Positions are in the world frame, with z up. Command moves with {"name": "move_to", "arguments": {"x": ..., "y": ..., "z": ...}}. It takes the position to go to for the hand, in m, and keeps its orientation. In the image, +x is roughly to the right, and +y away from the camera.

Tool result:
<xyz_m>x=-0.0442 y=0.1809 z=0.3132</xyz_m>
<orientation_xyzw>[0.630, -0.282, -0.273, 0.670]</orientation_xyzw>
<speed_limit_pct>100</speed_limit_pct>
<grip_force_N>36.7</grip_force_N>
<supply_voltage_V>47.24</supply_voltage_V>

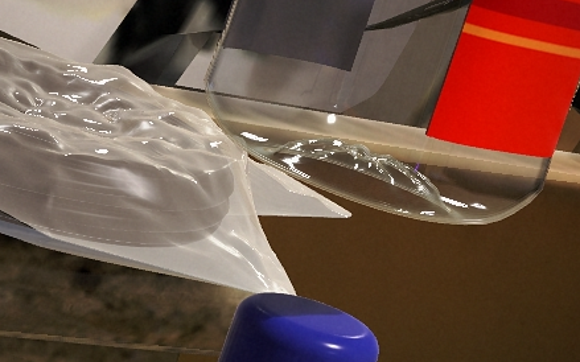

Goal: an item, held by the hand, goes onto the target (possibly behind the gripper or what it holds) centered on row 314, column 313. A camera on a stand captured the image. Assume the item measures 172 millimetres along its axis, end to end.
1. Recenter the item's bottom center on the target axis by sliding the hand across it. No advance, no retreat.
{"name": "move_to", "arguments": {"x": -0.0447, "y": 0.1803, "z": 0.3132}}
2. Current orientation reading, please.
[0.630, -0.282, -0.273, 0.670]
